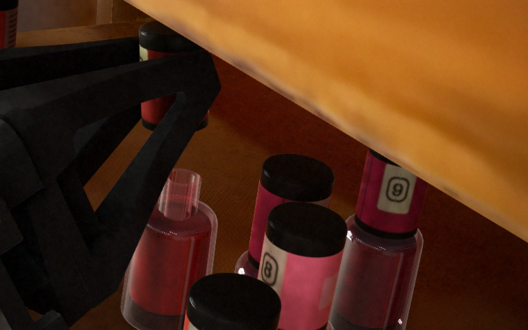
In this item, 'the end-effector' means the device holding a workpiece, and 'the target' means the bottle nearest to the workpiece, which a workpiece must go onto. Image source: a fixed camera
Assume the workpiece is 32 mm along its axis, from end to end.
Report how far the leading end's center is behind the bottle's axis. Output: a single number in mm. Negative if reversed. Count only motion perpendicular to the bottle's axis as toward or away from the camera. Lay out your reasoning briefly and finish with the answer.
Leading end at (175, 122), bottle at (181, 177)
Gap along the axis ≈ 15.3 mm
Pushed straight on, it lands at (169, 164)
Its miss has a component of 10.8 px away from the viewer
Scale that way ≈ 1.33 px/mm
Offset = 10.8 / 1.33 = 8.1 mm
=> 8.1
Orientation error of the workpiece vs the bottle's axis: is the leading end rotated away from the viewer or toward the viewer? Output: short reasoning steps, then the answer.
If it were straight, the workpiece would be seen about 67° from end-on
It's seen about 71° from end-on
Its back end leans 71 - 67 = 4° away from the viewer, so its leading end points toward the viewer
=> Toward
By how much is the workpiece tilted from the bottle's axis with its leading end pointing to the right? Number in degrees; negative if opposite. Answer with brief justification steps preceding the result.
Leading end at (175, 122)
20 mm back along its center line: (174, 62)
If it were straight, that would be at (182, 64)
The difference has a component of 8.2 px to the left
At about 3.17 px/mm, that's 8.2 / 3.17 = 2.6 mm
Its back end leans asin(2.6 / 20) = 7° that way, so its leading end points to the right
=> 7
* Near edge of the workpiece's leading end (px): (173, 133)
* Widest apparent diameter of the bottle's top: 41 px
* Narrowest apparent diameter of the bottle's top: 18 px
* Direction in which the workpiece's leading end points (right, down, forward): [-0.02, 0.93, 0.36]
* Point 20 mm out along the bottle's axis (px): (189, 120)
